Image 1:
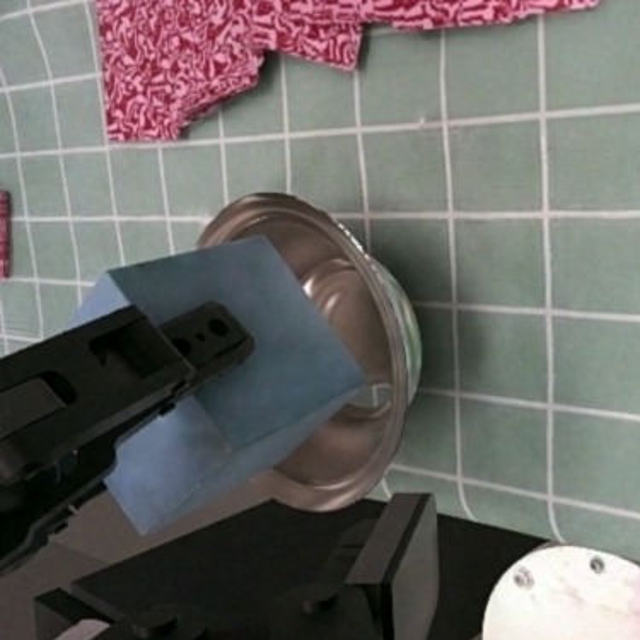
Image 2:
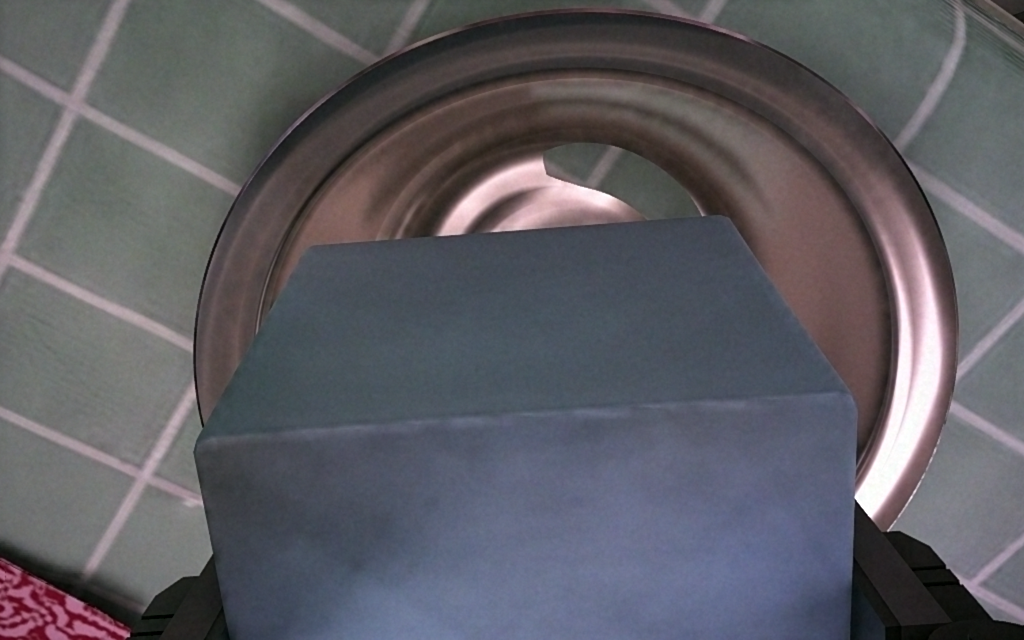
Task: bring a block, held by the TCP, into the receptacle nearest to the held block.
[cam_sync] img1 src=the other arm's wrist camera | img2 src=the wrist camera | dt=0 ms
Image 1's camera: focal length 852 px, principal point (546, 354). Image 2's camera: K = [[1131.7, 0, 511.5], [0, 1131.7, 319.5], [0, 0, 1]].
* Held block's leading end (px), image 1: (273, 352)
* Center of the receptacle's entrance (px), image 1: (283, 357)
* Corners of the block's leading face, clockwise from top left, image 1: (264, 231), (371, 381), (280, 463), (184, 327)
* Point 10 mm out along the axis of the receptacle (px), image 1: (264, 361)
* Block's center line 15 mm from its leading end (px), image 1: (244, 363)
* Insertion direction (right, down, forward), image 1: [0.53, -0.19, 0.83]
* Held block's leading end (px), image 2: (532, 430)
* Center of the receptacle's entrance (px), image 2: (578, 394)
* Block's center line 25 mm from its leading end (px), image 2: (537, 506)
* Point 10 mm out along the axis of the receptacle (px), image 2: (583, 425)
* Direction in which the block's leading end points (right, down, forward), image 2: [-0.01, -0.35, 0.94]
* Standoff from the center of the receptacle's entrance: 11 mm
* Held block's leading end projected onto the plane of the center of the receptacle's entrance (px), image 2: (530, 395)
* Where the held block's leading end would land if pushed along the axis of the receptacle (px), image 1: (294, 347)
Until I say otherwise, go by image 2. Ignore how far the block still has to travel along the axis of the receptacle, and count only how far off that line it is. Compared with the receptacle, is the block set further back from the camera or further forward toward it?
Further forward
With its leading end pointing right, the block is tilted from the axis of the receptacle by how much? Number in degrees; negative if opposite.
0.1
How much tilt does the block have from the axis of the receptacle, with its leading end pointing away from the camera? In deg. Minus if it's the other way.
7.0
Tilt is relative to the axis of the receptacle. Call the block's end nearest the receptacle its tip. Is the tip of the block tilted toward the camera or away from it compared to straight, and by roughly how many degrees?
Away from the camera, 7.0°
